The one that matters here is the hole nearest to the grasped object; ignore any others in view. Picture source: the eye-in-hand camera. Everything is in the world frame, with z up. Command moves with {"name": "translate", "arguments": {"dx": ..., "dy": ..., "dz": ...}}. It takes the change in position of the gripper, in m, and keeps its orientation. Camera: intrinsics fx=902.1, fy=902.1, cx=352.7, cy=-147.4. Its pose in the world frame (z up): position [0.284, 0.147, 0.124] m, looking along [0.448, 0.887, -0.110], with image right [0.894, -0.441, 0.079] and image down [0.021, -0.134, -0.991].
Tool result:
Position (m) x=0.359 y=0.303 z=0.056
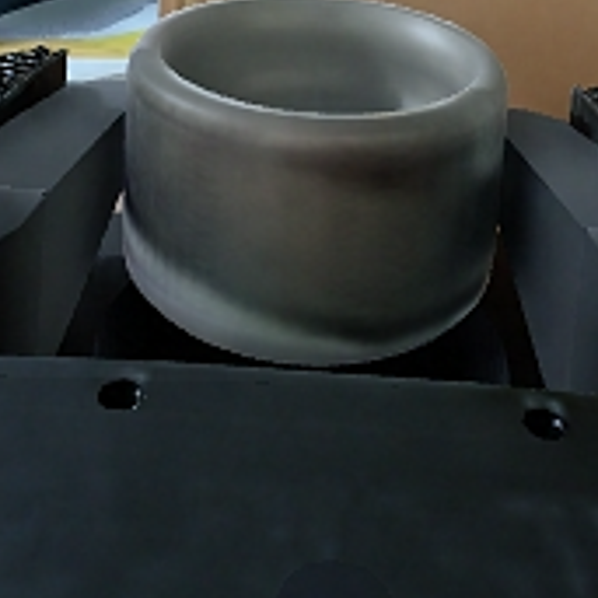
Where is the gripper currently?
x=0.359 y=0.303 z=0.056
